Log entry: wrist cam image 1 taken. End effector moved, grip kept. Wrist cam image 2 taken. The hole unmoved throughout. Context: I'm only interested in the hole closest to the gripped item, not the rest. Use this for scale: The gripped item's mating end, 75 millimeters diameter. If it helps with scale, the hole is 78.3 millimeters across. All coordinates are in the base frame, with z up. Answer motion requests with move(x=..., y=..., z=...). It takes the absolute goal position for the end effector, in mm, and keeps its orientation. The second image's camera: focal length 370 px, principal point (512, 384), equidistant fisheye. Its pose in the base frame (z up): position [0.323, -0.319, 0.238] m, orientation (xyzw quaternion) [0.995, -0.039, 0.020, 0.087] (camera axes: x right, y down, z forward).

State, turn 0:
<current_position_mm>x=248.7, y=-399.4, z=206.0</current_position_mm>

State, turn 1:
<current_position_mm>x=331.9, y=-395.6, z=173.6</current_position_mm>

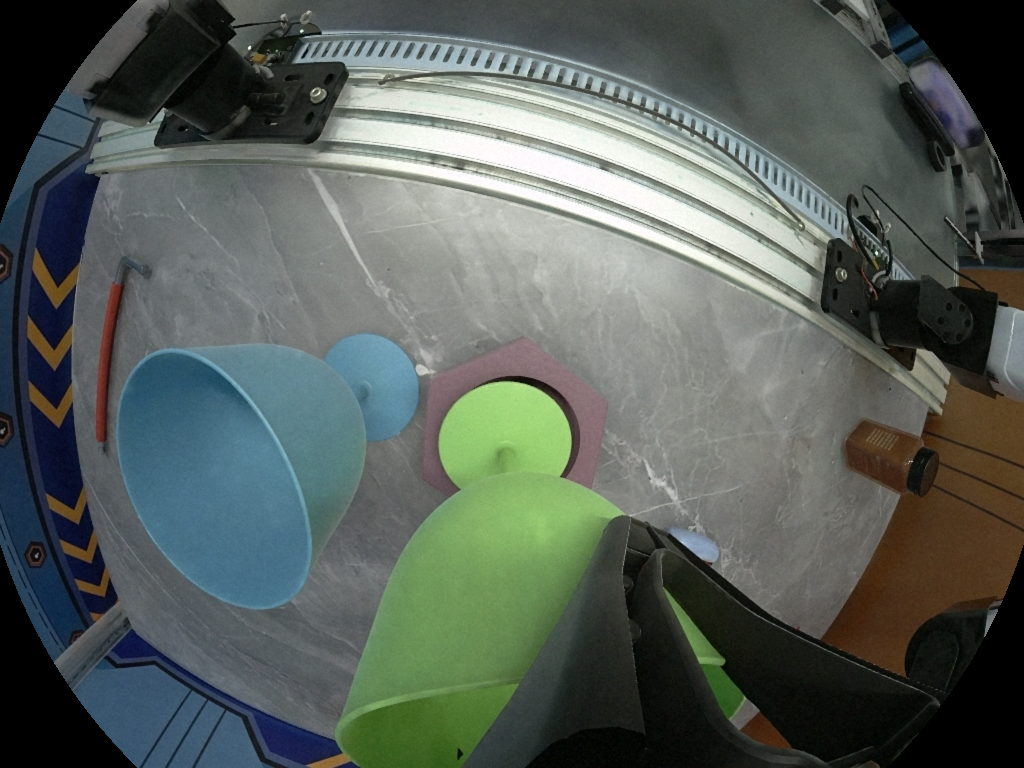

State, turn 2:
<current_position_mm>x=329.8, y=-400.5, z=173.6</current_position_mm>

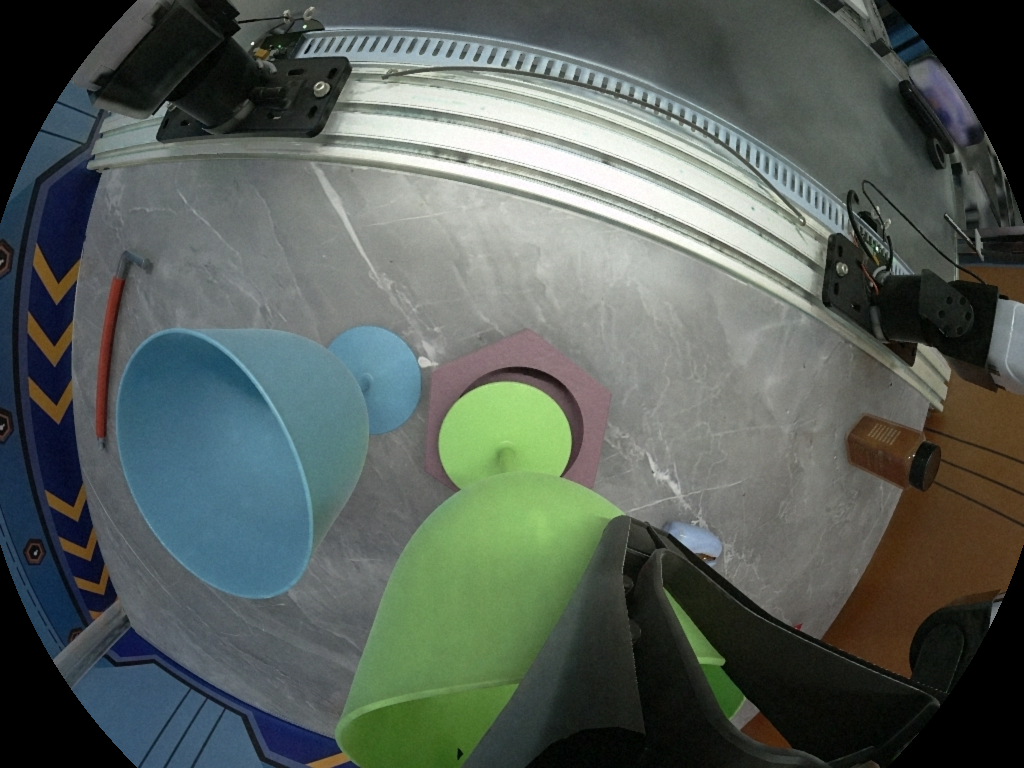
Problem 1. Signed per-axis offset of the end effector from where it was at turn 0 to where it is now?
x=81.1, y=-1.1, z=-32.4

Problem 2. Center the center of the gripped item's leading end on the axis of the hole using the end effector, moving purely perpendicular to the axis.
move(x=336.9, y=-396.0, z=173.6)
